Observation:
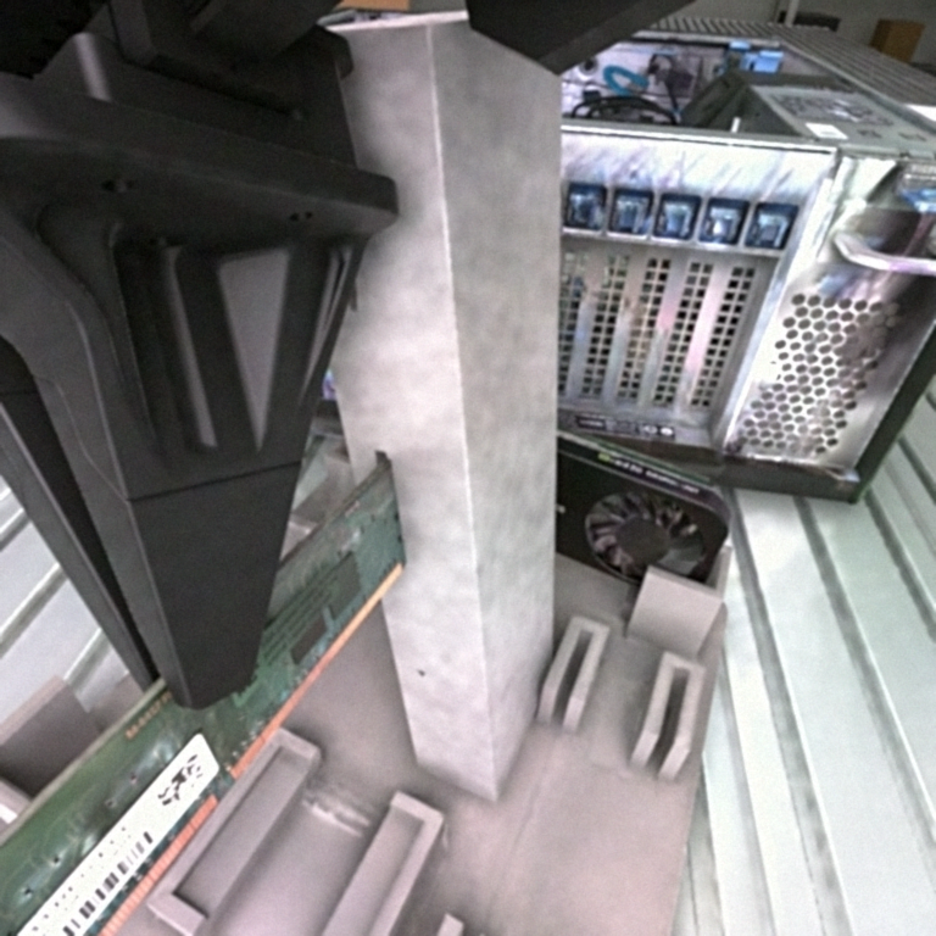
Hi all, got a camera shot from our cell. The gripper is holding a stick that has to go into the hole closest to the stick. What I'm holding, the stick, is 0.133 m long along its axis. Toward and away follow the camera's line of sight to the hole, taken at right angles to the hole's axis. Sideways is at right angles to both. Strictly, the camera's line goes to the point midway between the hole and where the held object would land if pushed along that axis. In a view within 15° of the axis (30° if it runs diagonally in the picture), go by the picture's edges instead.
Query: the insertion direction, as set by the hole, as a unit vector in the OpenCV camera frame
[0.43, -0.56, 0.71]

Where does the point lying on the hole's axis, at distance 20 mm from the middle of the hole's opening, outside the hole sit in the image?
[341, 565]

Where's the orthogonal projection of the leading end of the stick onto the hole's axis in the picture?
[389, 508]

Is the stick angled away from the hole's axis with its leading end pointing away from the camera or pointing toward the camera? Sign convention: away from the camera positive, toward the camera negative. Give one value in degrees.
0.6

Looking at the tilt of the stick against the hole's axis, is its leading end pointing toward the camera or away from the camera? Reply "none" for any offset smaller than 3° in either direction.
none

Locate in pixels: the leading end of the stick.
[397, 513]

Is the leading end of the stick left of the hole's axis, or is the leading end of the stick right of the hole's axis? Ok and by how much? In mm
2.2 mm right

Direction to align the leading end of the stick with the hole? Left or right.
Left

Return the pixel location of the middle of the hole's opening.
[390, 506]

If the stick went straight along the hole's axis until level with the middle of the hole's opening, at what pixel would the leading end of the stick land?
[398, 512]

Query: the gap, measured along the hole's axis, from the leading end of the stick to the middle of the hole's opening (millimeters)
0.6

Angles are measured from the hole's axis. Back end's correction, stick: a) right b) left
a

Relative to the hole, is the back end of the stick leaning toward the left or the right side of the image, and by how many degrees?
Toward the left side, 1.8 degrees

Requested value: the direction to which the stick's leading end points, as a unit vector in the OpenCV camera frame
[0.45, -0.54, 0.71]

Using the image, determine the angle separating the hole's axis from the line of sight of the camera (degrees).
52.2

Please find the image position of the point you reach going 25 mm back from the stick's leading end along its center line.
[331, 587]
